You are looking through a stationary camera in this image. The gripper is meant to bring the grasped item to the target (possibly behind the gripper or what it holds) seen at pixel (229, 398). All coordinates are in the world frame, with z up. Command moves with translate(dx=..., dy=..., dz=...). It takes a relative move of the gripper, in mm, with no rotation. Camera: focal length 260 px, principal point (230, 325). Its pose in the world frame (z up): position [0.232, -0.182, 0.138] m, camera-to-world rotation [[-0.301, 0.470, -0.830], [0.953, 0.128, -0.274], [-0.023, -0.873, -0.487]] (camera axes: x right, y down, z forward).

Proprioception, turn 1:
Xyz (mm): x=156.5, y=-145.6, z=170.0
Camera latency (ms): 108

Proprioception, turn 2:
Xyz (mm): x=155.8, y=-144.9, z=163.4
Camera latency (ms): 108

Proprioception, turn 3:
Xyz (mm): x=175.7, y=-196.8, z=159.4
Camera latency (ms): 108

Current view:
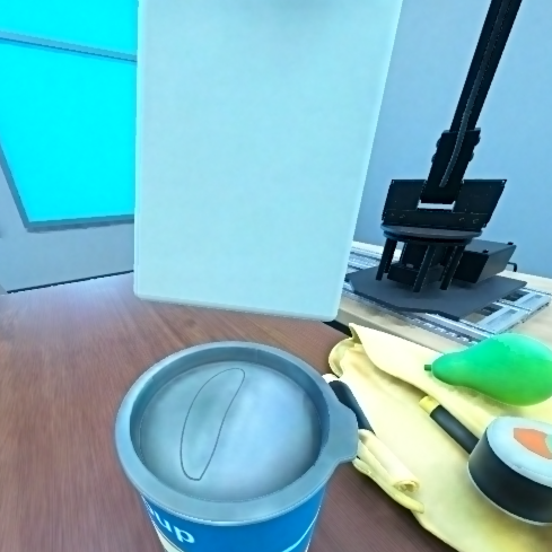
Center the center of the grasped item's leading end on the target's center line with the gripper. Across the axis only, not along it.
translate(dx=0.4, dy=-3.0, dz=0.0)
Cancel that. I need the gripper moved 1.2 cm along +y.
translate(dx=0.0, dy=12.0, dz=0.0)
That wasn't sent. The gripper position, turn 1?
x=156.5, y=-145.6, z=170.0
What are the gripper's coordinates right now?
x=175.7, y=-196.8, z=159.4
